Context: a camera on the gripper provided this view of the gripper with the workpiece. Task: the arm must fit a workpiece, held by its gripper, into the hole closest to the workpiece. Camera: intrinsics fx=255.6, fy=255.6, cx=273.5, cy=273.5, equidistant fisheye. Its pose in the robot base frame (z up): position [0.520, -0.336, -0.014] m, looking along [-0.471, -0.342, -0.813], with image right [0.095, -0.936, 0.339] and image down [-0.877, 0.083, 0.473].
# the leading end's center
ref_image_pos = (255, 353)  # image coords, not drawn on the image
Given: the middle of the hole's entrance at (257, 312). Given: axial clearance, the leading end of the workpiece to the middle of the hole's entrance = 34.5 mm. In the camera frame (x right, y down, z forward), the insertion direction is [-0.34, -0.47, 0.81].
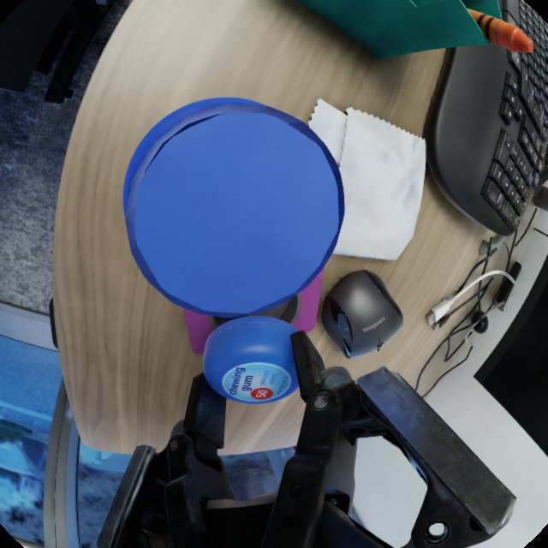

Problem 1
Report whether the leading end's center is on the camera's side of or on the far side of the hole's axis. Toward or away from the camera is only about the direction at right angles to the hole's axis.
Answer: Camera's side

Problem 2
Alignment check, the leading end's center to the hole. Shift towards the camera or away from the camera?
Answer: Away

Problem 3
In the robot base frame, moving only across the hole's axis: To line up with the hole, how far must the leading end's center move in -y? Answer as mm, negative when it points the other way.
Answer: 11

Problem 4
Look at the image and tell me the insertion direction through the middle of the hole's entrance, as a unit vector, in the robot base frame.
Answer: [0.00, 0.00, -1.00]

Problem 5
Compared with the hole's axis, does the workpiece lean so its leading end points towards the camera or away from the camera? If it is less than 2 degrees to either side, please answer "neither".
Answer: Away

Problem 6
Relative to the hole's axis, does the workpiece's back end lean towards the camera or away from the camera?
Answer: Towards

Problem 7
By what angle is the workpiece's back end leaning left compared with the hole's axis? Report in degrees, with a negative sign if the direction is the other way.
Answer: 14.5

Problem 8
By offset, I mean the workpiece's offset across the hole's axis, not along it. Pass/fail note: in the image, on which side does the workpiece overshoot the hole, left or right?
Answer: Left

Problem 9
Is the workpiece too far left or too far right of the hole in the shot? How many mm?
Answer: Left, 11 mm

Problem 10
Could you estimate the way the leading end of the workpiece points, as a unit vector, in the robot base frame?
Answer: [0.02, -0.26, -0.96]
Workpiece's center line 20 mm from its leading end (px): (256, 382)
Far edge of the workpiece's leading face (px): (269, 381)
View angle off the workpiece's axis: 47.2 degrees
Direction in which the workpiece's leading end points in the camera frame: [-0.08, -0.49, 0.87]
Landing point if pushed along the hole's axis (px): (240, 315)
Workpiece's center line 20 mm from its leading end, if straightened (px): (267, 381)
